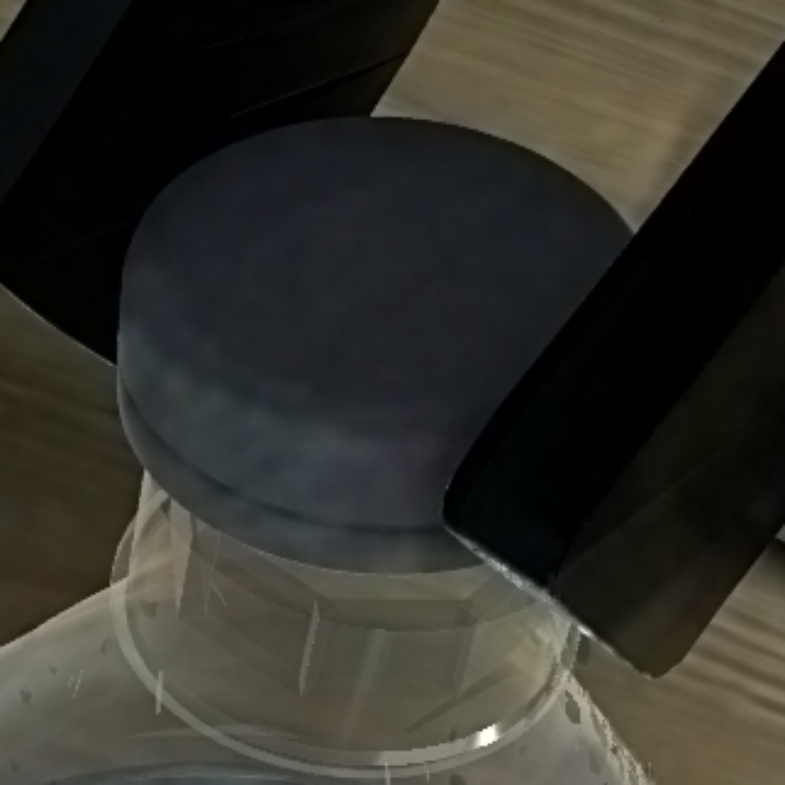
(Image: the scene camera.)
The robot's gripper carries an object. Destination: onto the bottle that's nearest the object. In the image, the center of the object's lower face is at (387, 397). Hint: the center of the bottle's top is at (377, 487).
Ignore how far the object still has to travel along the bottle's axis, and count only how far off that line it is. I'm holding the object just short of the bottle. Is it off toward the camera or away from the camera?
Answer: It's off toward the camera.
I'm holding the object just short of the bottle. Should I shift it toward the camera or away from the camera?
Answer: I should shift it away from the camera.
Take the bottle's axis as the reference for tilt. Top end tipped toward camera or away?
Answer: toward
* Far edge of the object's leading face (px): (422, 242)
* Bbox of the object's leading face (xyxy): [117, 238, 640, 582]
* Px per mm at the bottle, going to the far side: 12.3
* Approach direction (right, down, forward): [-0.32, 0.77, 0.55]
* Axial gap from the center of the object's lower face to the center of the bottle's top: 7.5 mm
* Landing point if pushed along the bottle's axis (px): (363, 503)
